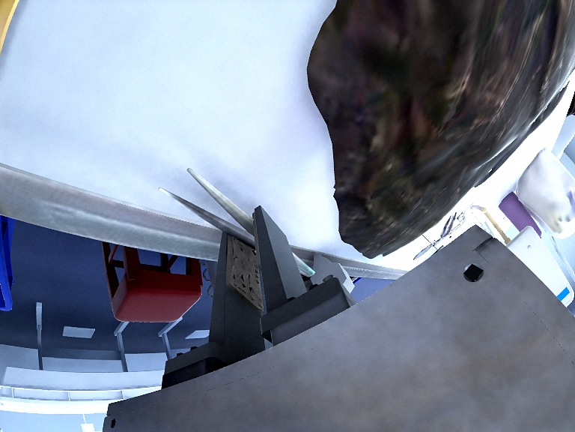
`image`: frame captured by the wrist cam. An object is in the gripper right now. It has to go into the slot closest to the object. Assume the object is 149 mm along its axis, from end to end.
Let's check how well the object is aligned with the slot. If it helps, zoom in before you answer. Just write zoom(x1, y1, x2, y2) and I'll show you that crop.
zoom(260, 230, 360, 330)
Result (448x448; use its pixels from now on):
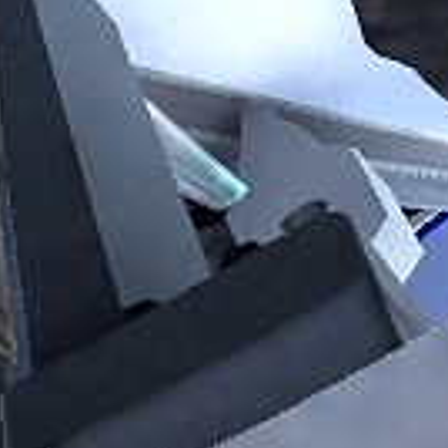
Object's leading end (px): x=230, y=199
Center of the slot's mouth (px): x=304, y=215
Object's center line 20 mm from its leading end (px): x=187, y=170
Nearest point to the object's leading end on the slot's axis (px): x=270, y=190
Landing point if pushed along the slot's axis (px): x=267, y=224
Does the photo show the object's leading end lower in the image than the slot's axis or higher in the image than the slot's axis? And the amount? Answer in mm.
Lower, 0.9 mm
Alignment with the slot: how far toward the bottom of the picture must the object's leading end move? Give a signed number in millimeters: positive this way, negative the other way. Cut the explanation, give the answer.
-0.9
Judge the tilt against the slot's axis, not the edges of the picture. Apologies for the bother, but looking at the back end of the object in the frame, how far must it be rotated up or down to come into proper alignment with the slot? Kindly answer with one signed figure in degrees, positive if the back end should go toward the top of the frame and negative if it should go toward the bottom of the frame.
-2°
